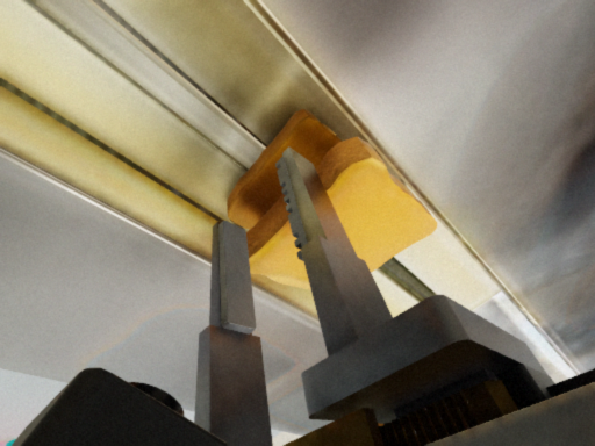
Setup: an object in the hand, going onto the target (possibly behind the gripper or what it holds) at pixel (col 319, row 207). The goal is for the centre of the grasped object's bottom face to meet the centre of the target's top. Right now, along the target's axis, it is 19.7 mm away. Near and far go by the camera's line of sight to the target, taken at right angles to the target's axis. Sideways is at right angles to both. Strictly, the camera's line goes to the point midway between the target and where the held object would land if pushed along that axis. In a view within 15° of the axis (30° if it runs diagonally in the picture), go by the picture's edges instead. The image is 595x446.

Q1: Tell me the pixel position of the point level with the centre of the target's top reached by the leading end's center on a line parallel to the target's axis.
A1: (325, 203)
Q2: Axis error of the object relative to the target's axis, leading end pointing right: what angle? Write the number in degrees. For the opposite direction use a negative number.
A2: -1
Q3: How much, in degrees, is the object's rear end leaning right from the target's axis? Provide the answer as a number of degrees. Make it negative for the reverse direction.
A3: 1
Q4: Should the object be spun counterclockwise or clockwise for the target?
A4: Counterclockwise
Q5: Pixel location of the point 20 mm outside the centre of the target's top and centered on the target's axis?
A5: (330, 228)
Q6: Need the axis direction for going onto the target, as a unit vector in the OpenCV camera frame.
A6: [-0.21, -0.58, 0.79]
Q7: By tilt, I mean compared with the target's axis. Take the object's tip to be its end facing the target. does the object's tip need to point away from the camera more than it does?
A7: yes
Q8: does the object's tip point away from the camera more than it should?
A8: no
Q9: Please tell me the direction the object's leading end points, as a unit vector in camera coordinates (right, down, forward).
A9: [-0.34, -0.76, 0.55]
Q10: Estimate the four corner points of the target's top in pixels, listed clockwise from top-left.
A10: (306, 110), (409, 198), (328, 274), (219, 216)
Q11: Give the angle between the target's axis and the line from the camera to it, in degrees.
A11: 37
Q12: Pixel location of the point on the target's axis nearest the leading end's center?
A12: (330, 228)
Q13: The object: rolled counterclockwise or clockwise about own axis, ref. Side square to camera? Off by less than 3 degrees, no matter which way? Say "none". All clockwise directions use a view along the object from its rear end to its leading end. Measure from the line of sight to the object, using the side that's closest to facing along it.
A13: Counterclockwise
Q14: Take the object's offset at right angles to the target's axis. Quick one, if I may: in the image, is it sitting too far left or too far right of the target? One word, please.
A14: right
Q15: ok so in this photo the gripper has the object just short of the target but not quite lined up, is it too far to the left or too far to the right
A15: too far to the right
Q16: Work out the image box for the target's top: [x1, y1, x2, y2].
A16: [219, 110, 409, 274]
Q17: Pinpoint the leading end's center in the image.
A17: (336, 224)
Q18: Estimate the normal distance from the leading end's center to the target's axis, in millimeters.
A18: 4
